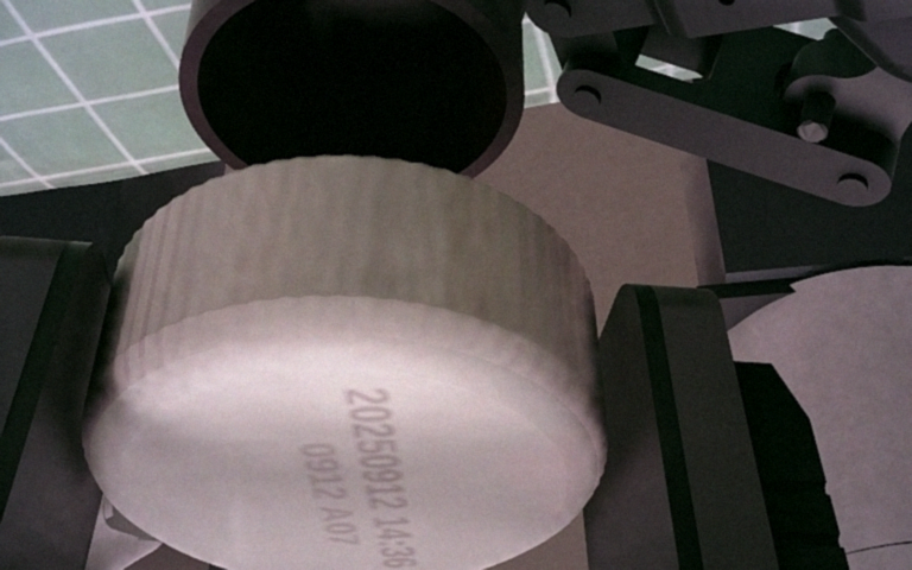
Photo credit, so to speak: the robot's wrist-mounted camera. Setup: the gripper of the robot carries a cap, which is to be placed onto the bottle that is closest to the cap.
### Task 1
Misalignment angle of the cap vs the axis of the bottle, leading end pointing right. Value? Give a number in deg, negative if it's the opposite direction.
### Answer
0
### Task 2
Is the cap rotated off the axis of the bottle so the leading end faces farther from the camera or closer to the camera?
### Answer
farther
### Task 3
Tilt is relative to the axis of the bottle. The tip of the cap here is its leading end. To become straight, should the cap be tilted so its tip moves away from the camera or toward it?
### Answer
It should be tilted so its tip moves toward the camera.
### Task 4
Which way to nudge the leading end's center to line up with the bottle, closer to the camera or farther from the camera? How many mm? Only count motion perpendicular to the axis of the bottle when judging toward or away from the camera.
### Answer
0.3 mm closer
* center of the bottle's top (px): [353, 104]
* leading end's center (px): [357, 324]
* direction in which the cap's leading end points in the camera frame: [-0.02, -0.77, 0.63]
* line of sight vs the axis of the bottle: 47 degrees
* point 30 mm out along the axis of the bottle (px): [333, 363]
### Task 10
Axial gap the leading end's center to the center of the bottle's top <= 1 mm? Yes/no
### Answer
no
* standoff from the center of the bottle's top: 25.8 mm
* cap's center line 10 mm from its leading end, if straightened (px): [350, 427]
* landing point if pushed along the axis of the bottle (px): [371, 108]
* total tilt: 6 degrees
